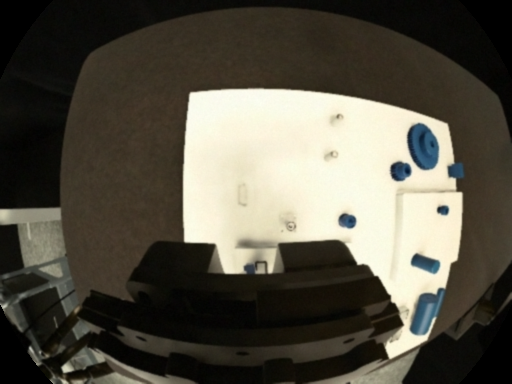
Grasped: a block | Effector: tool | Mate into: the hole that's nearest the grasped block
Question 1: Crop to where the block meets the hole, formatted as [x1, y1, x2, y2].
[200, 210, 300, 310]
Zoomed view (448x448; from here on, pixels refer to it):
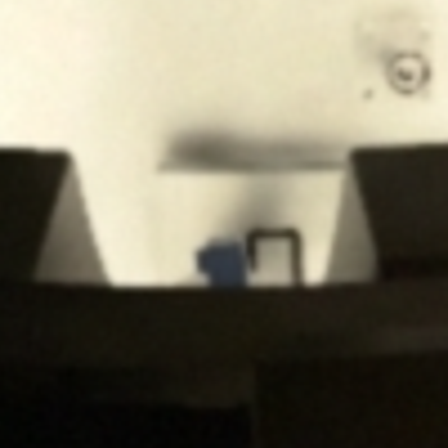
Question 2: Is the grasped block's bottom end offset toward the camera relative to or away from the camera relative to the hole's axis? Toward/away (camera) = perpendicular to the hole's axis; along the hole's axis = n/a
Toward
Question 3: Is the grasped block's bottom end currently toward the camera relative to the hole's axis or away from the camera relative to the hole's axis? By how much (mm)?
Toward, 2.5 mm
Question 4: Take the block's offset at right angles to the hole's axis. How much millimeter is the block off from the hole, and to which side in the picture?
9.3 mm to the left
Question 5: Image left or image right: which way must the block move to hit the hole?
Image right
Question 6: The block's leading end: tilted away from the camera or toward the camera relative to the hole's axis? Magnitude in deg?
Unclear from this view: somewhere between 6.0° toward and 27.0° away. I'd look again from closer, or from another side.
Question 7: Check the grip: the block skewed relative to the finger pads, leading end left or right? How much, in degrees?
Unclear from this view: probably between 14.0° left and 36.0° right. I'd look again from closer, or from another side.
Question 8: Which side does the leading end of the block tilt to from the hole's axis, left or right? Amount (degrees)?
Hard to tell from this view: somewhere between 9.0° left and 24.0° right. A closer look or another angle would help.
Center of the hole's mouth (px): (274, 280)
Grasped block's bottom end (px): (229, 278)
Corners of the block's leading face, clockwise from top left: (205, 239), (237, 234), (252, 315), (221, 320)
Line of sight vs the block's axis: 18.5°
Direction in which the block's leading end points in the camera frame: [-0.03, 0.09, 1.00]
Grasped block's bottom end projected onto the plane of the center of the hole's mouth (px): (229, 271)
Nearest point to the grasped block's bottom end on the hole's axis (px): (275, 287)
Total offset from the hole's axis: 9.6 mm
